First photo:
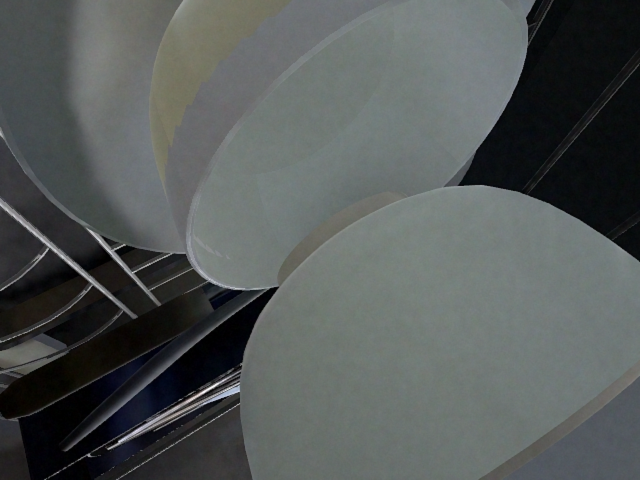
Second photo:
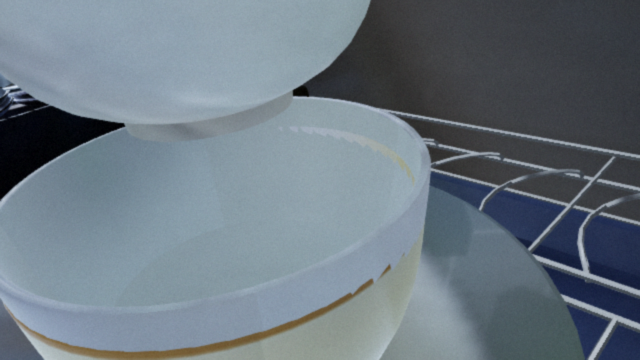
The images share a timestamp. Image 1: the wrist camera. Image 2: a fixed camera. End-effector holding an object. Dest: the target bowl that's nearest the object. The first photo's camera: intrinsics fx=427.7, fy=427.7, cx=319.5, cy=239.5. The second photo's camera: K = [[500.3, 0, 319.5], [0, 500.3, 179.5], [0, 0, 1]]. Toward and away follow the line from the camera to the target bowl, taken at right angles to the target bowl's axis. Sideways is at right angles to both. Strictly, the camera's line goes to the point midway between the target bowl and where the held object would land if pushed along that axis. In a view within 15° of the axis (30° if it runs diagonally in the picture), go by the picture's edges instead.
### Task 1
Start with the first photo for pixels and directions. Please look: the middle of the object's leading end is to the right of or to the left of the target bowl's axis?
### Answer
left

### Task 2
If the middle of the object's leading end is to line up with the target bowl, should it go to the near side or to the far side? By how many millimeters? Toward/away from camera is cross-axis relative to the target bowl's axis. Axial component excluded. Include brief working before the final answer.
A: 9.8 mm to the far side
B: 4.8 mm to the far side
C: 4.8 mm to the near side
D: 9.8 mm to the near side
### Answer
The first photo: leading end at [344, 244], target bowl at [365, 174]
The second photo: leading end at [211, 109], target bowl at [215, 169]
Let g be the gap along the axis, d the offset away from the first photo's camera, and s the offset to the right in the first photo
s ≈ -18.1 mm
In the first photo it looks 13.0 mm out along the axis: 0.91 g + 0.42 d + 0.03 s = 13.0
In the second photo it looks 3.0 mm across the axis (right is positive): -0.8 d - 0.6 s = 3.0
Solving: g = 10.3 mm, d = 9.8 mm
Final answer: D

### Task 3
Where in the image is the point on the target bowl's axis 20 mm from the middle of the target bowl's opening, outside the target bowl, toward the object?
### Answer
[405, 224]

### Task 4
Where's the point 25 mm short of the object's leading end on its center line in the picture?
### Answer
[390, 309]

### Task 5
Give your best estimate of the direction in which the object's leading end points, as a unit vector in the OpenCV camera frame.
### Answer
[-0.52, -0.77, 0.37]

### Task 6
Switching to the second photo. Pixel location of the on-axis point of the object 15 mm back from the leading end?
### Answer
[200, 59]

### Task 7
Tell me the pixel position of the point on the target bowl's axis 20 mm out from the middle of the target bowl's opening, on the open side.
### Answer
[198, 98]

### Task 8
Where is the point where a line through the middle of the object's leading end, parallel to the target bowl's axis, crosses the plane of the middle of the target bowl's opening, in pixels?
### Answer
[219, 141]

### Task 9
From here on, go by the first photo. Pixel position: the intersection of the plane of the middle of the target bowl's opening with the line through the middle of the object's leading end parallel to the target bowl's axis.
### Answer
[327, 219]
